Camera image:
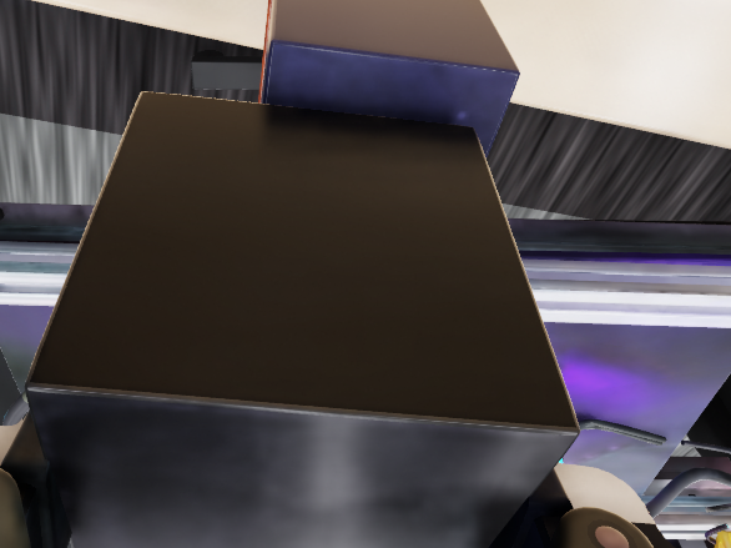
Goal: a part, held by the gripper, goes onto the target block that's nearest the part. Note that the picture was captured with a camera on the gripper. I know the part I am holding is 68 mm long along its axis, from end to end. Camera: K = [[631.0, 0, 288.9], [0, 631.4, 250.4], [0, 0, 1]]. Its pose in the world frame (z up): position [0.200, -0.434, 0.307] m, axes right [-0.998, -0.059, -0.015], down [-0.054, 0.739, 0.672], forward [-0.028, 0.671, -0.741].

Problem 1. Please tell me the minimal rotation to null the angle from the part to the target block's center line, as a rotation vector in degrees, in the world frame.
[1, 0, 0]
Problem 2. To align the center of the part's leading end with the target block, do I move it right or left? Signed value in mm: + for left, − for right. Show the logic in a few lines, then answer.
Leading end at x=291, y=233, target block at x=369, y=165
Gap along the axis ≈ 3.9 mm
Pushed straight on, it lands at x=291, y=222
Its miss has a component of 80.7 px left
Scale that way ≈ 4.45 px/mm
Offset = 80.7 / 4.45 = 18.1 mm
So: -18.1
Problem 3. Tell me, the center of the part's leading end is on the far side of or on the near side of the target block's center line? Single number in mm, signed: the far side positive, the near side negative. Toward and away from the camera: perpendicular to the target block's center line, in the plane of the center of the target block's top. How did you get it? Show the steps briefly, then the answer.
Leading end at x=291, y=233, target block at x=369, y=165
Gap along the axis ≈ 3.9 mm
Pushed straight on, it lands at x=291, y=222
Its miss has a component of 53.2 px to the far side
Scale that way ≈ 3.55 px/mm
Offset = 53.2 / 3.55 = 15.0 mm
So: +15.0
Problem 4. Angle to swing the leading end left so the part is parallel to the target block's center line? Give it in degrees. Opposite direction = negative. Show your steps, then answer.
Leading end at x=291, y=233
50 mm back along its center line: x=287, y=427
If it were straight, that would be at x=287, y=424
The difference has a component of 0.5 px left
At about 5.83 px/mm, that's 0.5 / 5.83 = 0.1 mm
Its tail end leans asin(0.1 / 50) = 0° that way
So: 0
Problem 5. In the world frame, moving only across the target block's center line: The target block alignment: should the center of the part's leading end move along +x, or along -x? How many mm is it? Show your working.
Move right ≈ 18.1 mm, along [-0.99, -0.14, 0.00]
Move to the far side ≈ -15.0 mm, along [-0.14, 0.99, 0.00]
x: 18.1 × -0.99 + -15.0 × -0.14 = -15.8 mm
So: 15.8 mm -x
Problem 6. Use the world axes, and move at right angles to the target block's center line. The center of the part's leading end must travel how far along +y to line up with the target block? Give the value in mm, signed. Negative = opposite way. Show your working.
Move right ≈ 18.1 mm, along [-0.99, -0.14, 0.00]
Move to the far side ≈ -15.0 mm, along [-0.14, 0.99, 0.00]
y: 18.1 × -0.14 + -15.0 × 0.99 = -17.4 mm
So: -17.4
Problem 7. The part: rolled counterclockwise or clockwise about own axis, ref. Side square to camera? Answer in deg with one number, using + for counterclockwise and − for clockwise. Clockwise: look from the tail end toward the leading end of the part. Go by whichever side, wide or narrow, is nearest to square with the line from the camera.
-6
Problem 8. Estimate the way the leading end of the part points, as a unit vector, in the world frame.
[0.00, -0.01, -1.00]
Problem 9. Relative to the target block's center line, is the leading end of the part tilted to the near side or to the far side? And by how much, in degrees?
1° to the near side
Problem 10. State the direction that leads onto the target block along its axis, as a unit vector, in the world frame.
[0.00, 0.00, -1.00]
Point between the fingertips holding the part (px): x=285, y=351
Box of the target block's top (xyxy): [246, 43, 522, 258]
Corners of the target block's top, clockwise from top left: x=263, y=43, x=522, y=73, x=451, y=258, x=246, y=239
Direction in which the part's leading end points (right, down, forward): [0.02, -0.68, 0.73]
